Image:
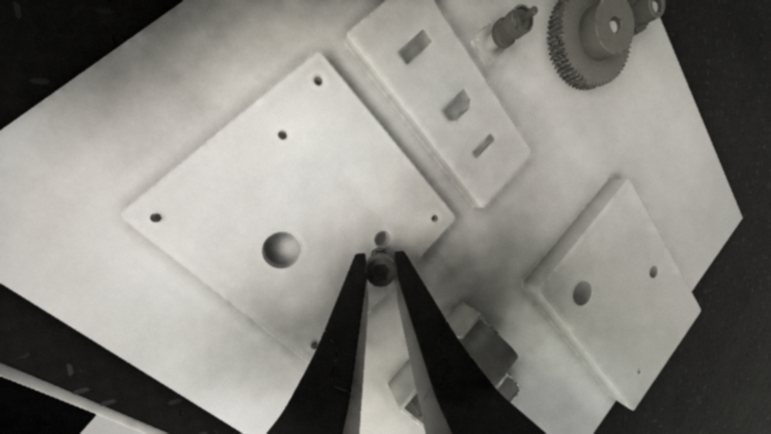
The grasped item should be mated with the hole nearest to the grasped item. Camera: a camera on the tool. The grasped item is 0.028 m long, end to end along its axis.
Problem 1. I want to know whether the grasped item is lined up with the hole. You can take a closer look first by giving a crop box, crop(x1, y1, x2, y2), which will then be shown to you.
crop(340, 210, 450, 320)
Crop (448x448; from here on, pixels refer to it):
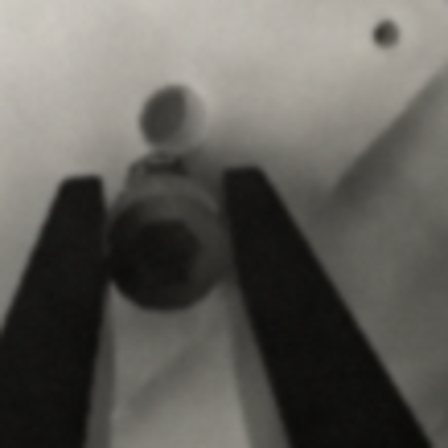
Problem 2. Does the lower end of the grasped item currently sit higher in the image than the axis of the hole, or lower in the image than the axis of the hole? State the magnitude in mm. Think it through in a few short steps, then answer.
Leading end at (157, 182), hole at (175, 120)
Gap along the axis ≈ 2.7 mm
Pushed straight in, it lands at (151, 178)
Its miss has a component of 56.1 px toward the bottom of the picture
Scale that way ≈ 7.62 px/mm
Offset = 56.1 / 7.62 = 7.4 mm
Answer: lower, 7.4 mm
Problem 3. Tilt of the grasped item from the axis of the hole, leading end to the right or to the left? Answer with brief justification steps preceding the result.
Leading end at (157, 182)
20 mm back along its center line: (163, 229)
If it were straight, that would be at (209, 222)
The difference has a component of 44.6 px to the left
At about 8.79 px/mm, that's 44.6 / 8.79 = 5.1 mm
Its tail end leans asin(5.1 / 20) = 15° that way, so its leading end points to the right
Answer: right
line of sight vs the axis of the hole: 20 deg
